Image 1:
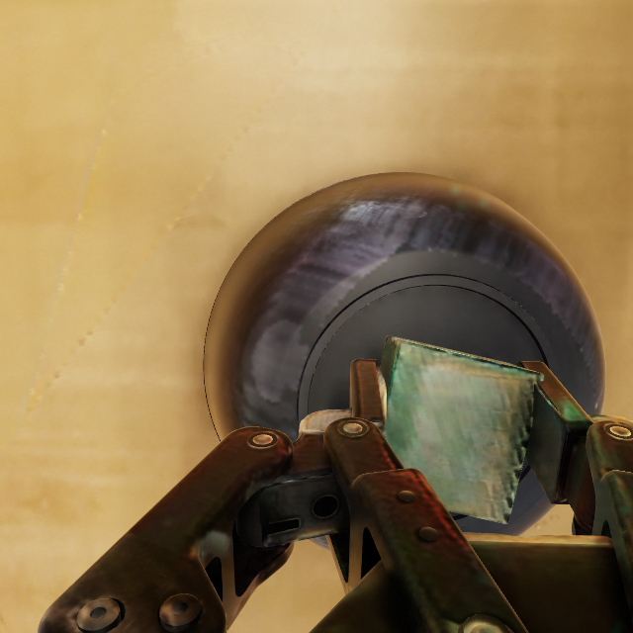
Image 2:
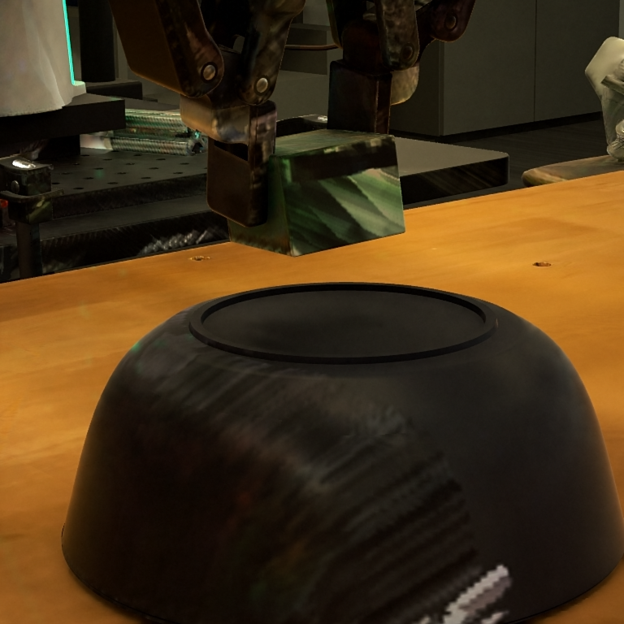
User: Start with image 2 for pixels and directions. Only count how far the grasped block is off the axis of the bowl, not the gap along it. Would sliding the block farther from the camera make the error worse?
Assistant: Yes
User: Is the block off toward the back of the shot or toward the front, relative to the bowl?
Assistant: Toward the back
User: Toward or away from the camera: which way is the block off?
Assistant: Away from the camera
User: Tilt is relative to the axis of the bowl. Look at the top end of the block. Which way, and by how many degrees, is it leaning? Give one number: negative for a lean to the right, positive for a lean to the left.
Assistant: +6°
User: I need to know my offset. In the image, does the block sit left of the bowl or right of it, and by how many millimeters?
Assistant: Left of it, 7 mm
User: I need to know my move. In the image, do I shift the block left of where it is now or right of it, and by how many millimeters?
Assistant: Right of it, 7 mm
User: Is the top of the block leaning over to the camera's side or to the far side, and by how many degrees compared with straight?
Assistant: To the far side, 2 degrees.
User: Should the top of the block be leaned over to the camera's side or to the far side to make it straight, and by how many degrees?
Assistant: To the camera's side, 2 degrees.
